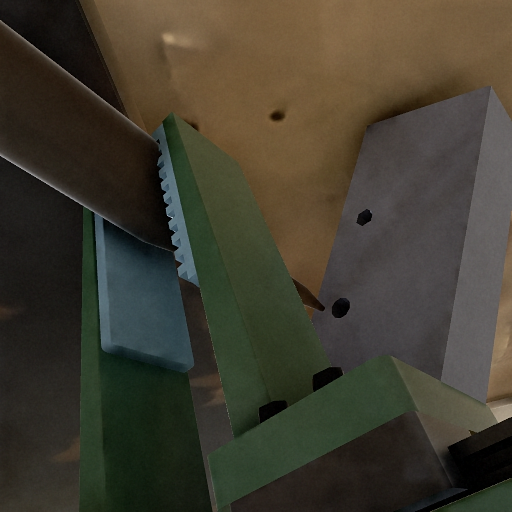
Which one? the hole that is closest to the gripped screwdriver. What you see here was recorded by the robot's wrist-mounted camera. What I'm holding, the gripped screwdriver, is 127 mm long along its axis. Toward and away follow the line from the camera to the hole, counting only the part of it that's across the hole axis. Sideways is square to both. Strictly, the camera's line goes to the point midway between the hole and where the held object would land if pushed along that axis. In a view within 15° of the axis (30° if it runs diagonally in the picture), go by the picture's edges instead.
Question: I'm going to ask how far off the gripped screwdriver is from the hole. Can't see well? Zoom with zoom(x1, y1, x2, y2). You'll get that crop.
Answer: zoom(270, 260, 370, 360)
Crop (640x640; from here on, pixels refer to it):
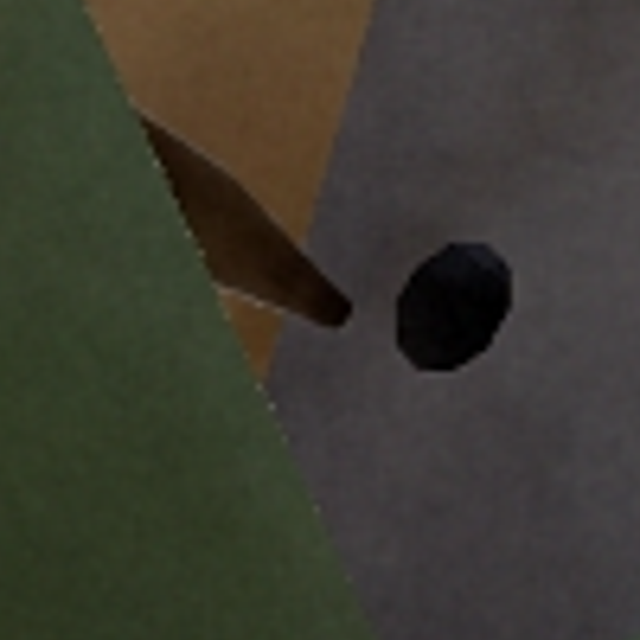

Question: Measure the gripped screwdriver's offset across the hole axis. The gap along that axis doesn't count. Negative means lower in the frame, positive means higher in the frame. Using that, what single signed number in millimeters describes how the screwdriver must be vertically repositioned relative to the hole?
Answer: +3.6 mm

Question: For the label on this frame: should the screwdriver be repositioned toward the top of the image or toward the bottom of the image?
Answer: Top

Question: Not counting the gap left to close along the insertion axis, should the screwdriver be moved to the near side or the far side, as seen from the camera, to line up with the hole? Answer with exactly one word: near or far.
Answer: near

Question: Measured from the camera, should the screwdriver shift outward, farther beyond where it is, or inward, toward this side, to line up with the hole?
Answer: Inward

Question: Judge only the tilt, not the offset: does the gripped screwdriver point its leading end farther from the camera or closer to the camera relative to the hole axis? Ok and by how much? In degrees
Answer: 1 degree farther
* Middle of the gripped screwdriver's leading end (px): (336, 312)
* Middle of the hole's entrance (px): (451, 306)
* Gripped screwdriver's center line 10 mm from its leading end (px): (218, 232)
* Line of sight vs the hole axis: 44 degrees
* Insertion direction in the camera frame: [0.68, 0.47, 0.56]
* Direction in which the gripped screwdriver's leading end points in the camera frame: [0.67, 0.47, 0.57]
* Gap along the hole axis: 1.2 mm
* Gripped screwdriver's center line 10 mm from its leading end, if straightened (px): (216, 231)
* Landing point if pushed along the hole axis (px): (350, 321)
